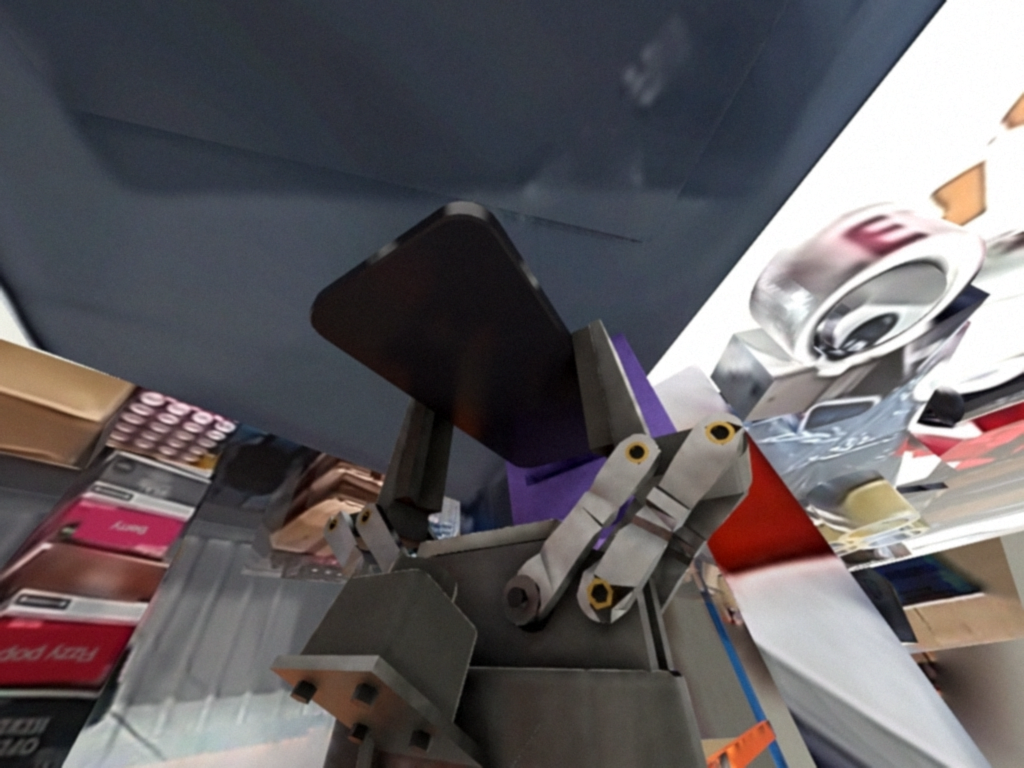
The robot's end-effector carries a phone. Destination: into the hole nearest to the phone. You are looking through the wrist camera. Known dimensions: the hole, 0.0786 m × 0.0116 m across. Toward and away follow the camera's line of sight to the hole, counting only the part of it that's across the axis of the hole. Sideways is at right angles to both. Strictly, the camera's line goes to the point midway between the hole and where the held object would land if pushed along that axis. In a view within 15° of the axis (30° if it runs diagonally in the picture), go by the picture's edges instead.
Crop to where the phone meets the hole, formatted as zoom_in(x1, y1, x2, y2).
zoom_in(240, 130, 720, 610)
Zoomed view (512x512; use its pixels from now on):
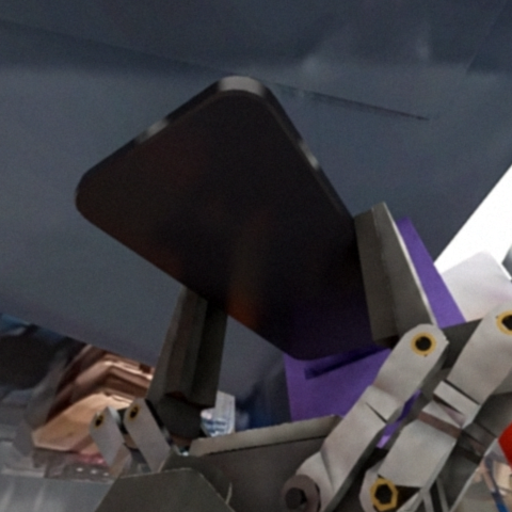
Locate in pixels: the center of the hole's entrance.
[359, 350]
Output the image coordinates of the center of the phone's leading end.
[355, 342]
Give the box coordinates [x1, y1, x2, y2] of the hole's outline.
[303, 318, 424, 381]
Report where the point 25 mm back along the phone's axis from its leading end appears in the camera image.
[337, 326]
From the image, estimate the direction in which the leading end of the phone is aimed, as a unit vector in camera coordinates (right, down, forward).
[0.51, 0.51, 0.69]
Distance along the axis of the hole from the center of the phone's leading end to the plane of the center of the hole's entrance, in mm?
8.8 mm
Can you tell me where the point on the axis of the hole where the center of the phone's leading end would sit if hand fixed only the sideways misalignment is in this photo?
[353, 345]
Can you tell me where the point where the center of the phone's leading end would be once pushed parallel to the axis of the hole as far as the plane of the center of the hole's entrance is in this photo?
[360, 348]
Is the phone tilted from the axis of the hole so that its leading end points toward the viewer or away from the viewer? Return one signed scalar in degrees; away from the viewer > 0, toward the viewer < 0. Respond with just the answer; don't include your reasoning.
2
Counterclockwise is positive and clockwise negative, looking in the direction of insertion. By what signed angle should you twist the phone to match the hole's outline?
+8°
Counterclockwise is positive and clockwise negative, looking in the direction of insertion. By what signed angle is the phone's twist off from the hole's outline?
-8°
